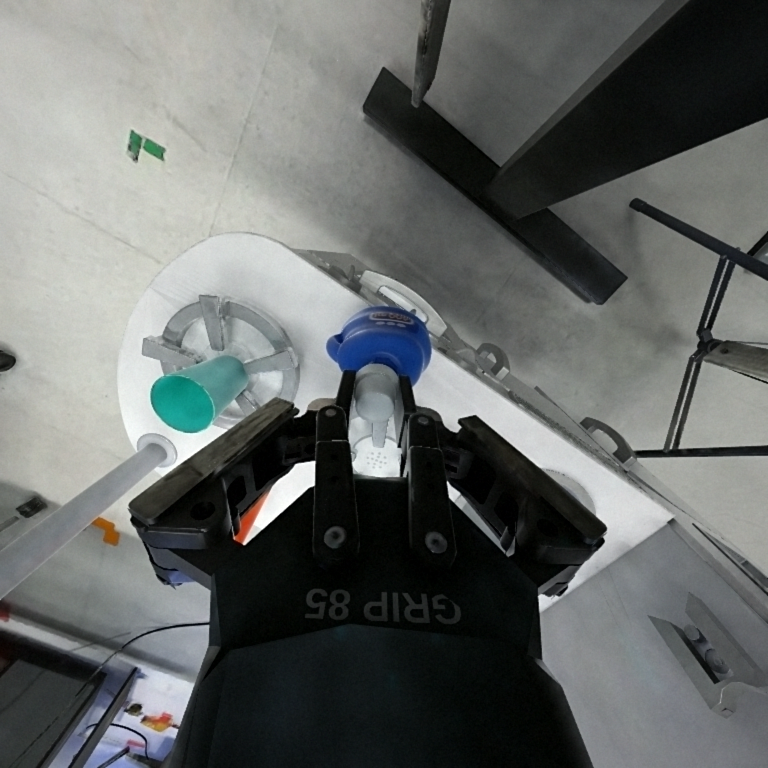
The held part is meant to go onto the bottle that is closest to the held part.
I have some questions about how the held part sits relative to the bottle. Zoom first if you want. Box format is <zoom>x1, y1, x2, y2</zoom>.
<zoom>330, 330, 430, 430</zoom>
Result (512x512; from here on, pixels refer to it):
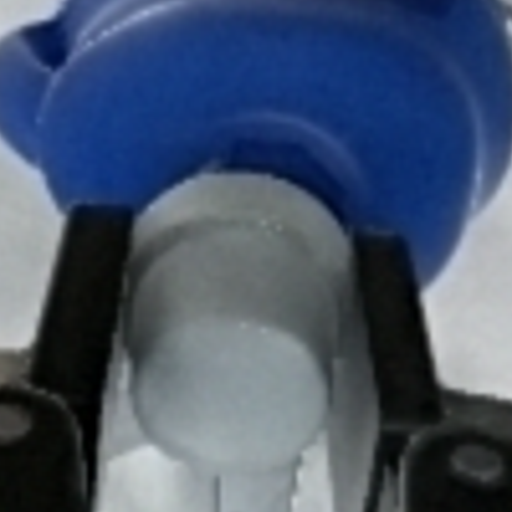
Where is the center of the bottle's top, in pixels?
[261, 240]
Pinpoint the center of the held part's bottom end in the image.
[237, 272]
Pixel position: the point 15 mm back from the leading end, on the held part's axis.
[232, 351]
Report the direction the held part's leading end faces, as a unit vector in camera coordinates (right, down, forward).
[0.02, -0.53, 0.85]
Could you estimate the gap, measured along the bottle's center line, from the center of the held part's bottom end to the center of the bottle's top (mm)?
9.1 mm
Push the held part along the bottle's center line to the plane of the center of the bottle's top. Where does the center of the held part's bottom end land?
[244, 242]
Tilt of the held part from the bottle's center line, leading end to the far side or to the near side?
Near side
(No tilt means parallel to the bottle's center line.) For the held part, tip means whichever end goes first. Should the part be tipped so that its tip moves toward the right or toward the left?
Its tip should move toward the right.
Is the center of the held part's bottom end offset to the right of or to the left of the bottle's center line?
Left
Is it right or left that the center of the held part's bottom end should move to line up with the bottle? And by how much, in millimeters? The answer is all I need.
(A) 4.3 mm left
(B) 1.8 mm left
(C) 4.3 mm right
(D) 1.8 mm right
D
